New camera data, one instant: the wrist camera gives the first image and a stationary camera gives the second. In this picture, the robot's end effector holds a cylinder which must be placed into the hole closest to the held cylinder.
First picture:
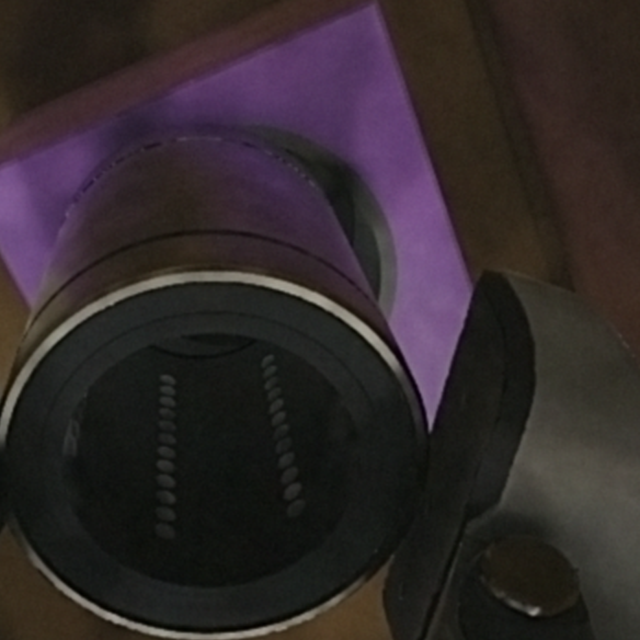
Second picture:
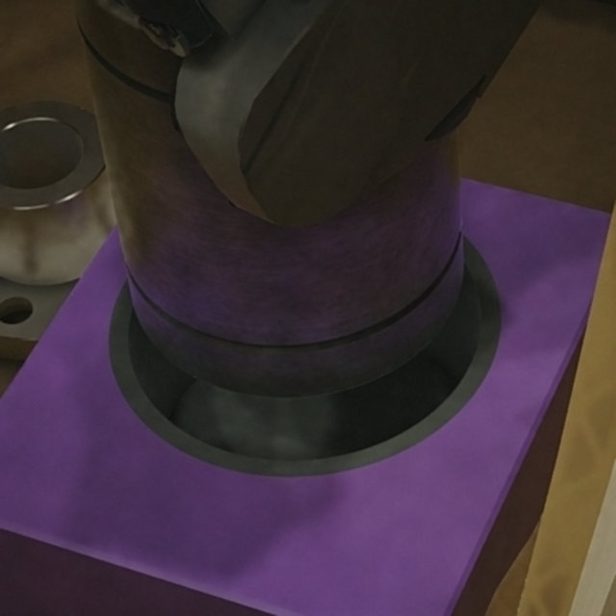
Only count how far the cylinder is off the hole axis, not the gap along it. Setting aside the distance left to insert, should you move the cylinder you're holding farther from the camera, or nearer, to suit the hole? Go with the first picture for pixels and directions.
Farther

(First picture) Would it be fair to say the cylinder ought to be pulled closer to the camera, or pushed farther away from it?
pushed

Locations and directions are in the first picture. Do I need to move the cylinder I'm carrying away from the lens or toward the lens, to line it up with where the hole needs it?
I need to move it away from the lens.

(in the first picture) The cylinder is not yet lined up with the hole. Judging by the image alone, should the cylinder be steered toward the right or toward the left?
Toward the right

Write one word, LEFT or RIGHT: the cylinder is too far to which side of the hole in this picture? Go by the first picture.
LEFT

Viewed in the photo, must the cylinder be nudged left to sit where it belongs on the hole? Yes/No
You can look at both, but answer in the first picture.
No
